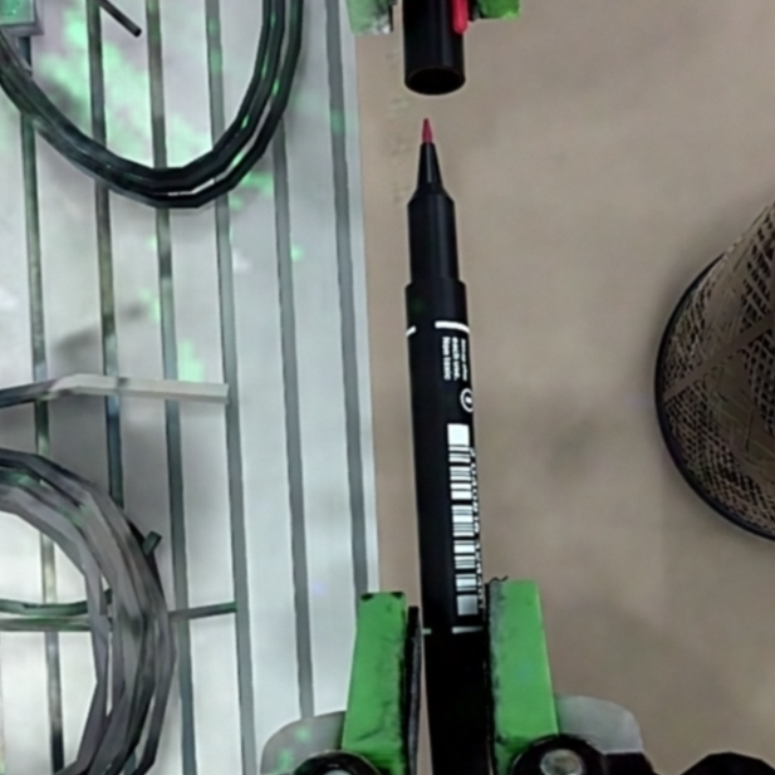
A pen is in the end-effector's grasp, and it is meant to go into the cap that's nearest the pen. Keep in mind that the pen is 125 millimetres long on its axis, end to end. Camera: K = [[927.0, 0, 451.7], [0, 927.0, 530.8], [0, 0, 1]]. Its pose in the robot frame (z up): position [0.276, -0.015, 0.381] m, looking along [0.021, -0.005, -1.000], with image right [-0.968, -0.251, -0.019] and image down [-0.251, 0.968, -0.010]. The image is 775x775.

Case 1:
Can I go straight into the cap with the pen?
Not yet. Tilt the pen's rear end 5.0° farther from the camera, pivoting on its leading end. Shift the pen 2 mm closer to the camera. Then push it straight in.
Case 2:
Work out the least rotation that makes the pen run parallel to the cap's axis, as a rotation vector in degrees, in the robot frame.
[-5, -1, -1]
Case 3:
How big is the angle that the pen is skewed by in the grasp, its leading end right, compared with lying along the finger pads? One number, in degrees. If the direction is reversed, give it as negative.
0.4
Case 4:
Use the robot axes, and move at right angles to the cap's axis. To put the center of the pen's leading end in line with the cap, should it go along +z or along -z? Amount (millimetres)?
+z, 2 mm
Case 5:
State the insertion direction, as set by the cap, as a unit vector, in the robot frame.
[0.29, -0.96, 0.01]
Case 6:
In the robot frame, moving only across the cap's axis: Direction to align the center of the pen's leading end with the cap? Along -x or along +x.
-x
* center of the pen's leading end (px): (426, 118)
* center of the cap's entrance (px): (434, 81)
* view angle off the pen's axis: 60.9°
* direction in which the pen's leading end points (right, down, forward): [-0.05, -0.99, 0.09]
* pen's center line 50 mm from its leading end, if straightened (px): (436, 400)
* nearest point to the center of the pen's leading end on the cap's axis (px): (436, 113)
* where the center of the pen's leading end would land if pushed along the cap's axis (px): (425, 86)
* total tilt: 5.1°
